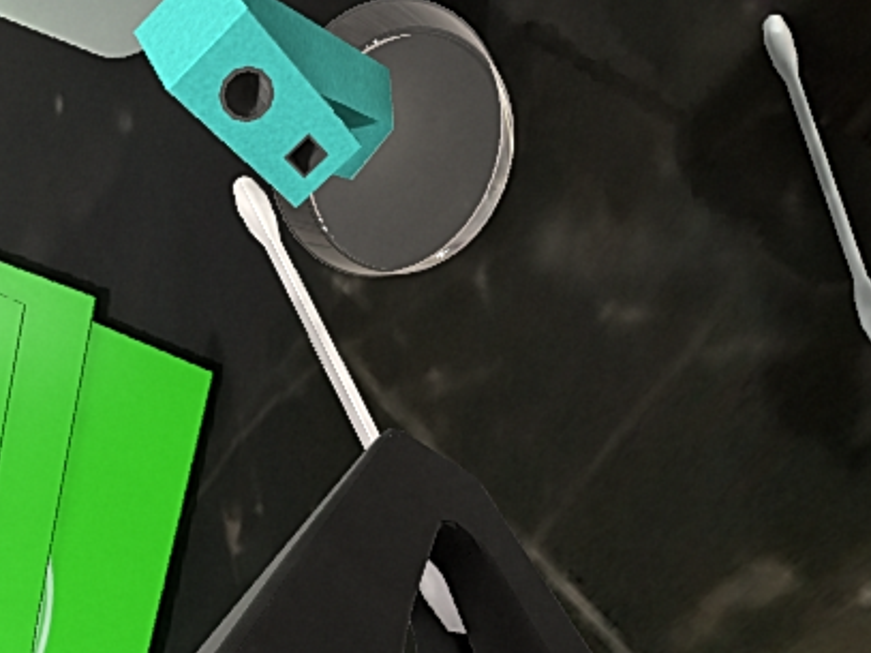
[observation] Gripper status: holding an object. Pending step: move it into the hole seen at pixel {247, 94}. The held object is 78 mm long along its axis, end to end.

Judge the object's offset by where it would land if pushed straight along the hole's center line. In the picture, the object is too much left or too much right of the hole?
Too much left

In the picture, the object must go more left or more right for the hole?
More right

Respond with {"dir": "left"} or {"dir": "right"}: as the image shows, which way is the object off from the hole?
{"dir": "left"}

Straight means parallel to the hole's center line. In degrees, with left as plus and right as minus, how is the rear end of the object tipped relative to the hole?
+3°

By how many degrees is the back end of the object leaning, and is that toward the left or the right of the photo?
3°, toward the left.

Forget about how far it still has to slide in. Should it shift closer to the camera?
No

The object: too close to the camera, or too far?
Too close

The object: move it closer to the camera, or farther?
Farther

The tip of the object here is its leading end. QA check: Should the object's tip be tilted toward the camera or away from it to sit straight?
The tip should be tilted 2° away from the camera.
